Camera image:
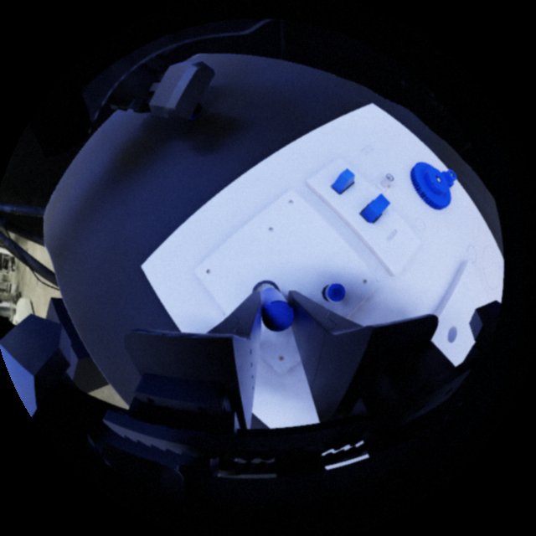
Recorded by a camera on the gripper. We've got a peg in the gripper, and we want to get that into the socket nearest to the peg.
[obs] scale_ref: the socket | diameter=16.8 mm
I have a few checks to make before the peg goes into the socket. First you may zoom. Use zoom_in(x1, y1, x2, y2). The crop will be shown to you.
zoom_in(220, 240, 320, 340)
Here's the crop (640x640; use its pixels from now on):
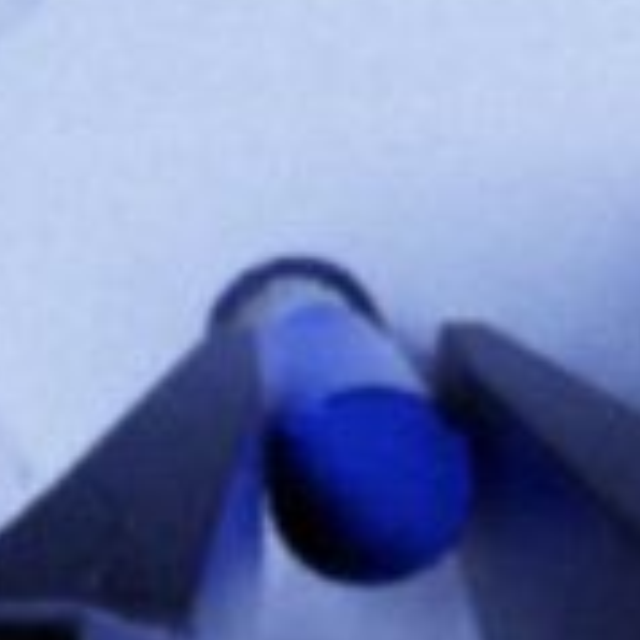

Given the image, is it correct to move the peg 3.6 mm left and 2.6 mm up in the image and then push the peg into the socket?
No. Tilt the peg's back end 7° left and 10° up in the image, pivoting on its leading end. Then make that move, and push it straight in.

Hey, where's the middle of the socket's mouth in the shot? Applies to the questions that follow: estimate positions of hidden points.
(294, 350)

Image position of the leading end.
(322, 371)

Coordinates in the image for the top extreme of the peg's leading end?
(323, 302)

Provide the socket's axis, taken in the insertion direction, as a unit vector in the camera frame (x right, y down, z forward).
[0.07, 0.16, 0.99]

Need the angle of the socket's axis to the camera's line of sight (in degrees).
5

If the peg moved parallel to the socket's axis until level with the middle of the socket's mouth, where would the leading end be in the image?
(324, 371)
